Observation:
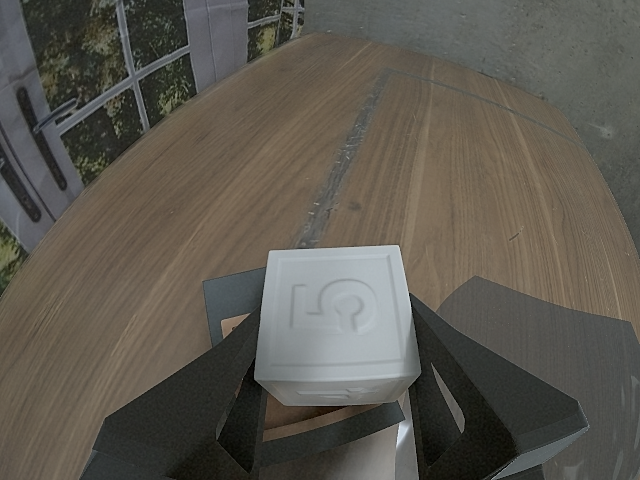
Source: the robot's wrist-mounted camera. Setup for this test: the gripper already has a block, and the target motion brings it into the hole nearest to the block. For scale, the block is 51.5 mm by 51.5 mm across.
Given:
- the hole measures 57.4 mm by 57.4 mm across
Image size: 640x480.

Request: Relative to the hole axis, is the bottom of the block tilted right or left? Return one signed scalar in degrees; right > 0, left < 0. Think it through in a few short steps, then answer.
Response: Bottom at (338, 354)
50 mm back along its center line: (335, 307)
If it were straight, that would be at (356, 314)
The difference has a component of 20.0 px left
At about 2.98 px/mm, that's 20.0 / 2.98 = 6.7 mm
Its top leans asin(6.7 / 50) = 8° that way, so its bottom points right
Answer: 8
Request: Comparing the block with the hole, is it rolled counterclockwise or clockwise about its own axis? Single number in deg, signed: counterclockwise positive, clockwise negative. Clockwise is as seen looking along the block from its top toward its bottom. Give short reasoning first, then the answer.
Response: Across its bottom, its midline runs from (285, 355) to (390, 351)
Matched to the hole, that would run from (287, 371) to (386, 336)
So it's rolled about 18° clockwise
Answer: -18
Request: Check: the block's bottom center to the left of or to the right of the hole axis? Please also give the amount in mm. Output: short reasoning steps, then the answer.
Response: Bottom at (338, 354), hole at (297, 364)
Gap along the axis ≈ 9.0 mm
Pushed straight in, it lands at (336, 359)
Its miss has a component of 38.8 px right
Scale that way ≈ 1.98 px/mm
Offset = 38.8 / 1.98 = 19.6 mm
Answer: 19.6 mm right
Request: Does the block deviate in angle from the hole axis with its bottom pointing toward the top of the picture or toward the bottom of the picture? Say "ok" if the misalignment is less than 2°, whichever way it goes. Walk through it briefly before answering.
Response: Bottom at (338, 354)
50 mm back along its center line: (335, 307)
If it were straight, that would be at (356, 314)
The difference has a component of 7.7 px toward the top of the picture
At about 2.73 px/mm, that's 7.7 / 2.73 = 2.8 mm
Its top leans asin(2.8 / 50) = 3° that way, so its bottom points toward the bottom of the picture
Answer: down
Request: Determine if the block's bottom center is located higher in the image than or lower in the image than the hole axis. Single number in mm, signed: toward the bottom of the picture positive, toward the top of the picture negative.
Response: -2.9
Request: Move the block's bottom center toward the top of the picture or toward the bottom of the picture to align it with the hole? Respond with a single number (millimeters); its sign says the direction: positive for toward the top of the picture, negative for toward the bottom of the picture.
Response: -2.9
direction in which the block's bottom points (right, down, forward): [0.07, 0.65, 0.75]
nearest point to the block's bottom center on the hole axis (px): (297, 359)
